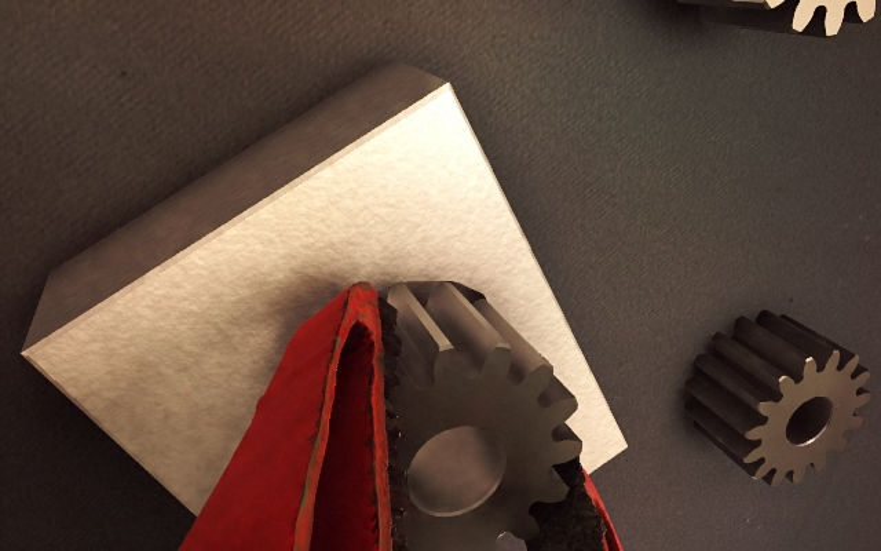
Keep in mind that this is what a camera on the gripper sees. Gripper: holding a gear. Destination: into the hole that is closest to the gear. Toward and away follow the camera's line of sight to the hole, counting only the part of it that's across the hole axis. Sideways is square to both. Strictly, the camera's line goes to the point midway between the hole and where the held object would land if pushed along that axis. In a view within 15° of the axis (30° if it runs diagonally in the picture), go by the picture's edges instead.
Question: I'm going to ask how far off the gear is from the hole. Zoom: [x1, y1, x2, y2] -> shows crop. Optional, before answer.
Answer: [140, 111, 580, 551]
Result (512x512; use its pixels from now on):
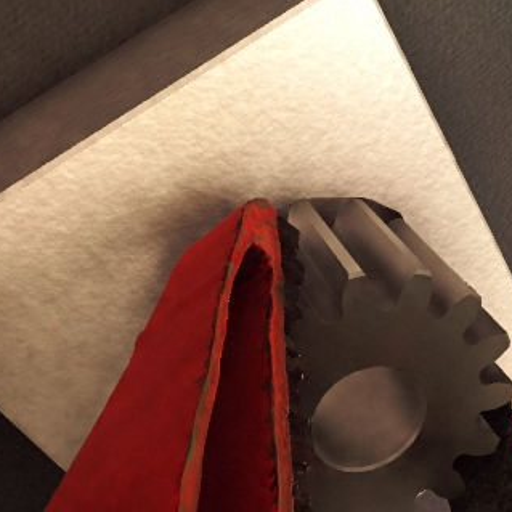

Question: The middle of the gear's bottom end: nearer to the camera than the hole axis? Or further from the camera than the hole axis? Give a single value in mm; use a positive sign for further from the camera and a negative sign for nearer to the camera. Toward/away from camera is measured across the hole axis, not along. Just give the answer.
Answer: -3.0

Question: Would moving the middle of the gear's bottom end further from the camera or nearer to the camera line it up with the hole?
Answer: further

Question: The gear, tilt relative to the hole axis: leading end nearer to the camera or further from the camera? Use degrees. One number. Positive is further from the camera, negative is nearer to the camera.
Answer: +3

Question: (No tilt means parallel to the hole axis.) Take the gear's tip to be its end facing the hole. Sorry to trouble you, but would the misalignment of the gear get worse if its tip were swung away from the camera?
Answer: Yes

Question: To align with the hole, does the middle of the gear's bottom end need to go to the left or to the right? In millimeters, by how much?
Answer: right, 0.5 mm

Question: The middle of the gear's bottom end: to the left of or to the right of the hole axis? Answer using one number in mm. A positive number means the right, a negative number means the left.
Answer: -0.5

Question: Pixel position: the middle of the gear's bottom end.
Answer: (313, 323)

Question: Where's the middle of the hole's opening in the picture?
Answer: (319, 326)

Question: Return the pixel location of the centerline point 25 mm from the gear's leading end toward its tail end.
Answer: (368, 418)

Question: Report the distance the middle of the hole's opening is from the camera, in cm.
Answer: 13.2 cm

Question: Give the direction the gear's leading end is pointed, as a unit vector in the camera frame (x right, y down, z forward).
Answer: [-0.32, -0.34, 0.88]

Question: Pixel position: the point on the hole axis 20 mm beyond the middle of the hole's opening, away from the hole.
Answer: (363, 402)

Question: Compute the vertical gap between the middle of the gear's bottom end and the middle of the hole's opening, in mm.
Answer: 2.5 mm

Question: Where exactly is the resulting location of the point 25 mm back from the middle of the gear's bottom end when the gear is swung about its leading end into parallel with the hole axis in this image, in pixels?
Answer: (372, 425)

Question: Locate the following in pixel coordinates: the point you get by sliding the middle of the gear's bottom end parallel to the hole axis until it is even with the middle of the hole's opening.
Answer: (308, 315)

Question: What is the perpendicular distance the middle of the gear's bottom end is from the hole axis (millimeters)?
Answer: 3.0 mm
